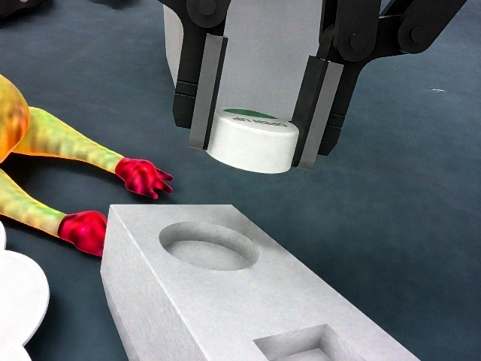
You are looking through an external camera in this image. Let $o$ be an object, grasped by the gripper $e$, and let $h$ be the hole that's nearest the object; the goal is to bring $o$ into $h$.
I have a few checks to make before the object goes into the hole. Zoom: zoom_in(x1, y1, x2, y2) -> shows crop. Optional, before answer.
zoom_in(130, 90, 360, 320)
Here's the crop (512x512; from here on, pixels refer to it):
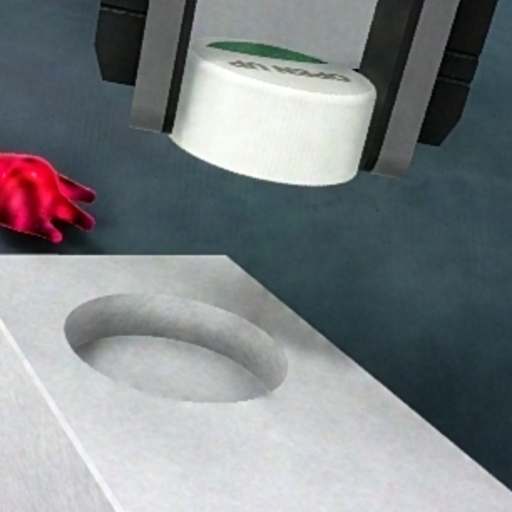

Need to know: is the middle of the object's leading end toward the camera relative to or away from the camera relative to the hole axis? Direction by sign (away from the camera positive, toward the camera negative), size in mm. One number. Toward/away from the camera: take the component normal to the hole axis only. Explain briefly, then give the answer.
Leading end at [262, 147], hole at [178, 342]
Gap along the axis ≈ 32.9 mm
Pushed straight in, it lands at [218, 329]
Its miss has a component of 21.6 px away from the camera
Scale that way ≈ 2.56 px/mm
Offset = 21.6 / 2.56 = 8.4 mm
Final answer: 8.4

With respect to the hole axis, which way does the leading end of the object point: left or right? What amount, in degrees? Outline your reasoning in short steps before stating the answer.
Leading end at [262, 147]
10 mm back along its center line: [276, 88]
If it were straight, that would be at [276, 87]
The difference has a component of 0.1 px left
At about 6.31 px/mm, that's 0.1 / 6.31 = 0.0 mm
Its tail end leans asin(0.0 / 10) = 0° that way
Final answer: 0°

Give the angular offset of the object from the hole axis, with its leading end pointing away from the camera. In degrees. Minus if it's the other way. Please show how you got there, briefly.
If it were straight, the object would be seen about 77° from end-on
It's seen about 73° from end-on
Its tail end leans 77 - 73 = 4° toward the camera, so its leading end points away from the camera
Final answer: 4
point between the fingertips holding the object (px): [271, 98]
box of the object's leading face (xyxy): [166, 114, 356, 186]
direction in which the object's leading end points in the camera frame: [-0.22, 0.91, 0.35]
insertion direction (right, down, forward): [-0.22, 0.93, 0.28]
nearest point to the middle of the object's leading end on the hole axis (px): [221, 150]
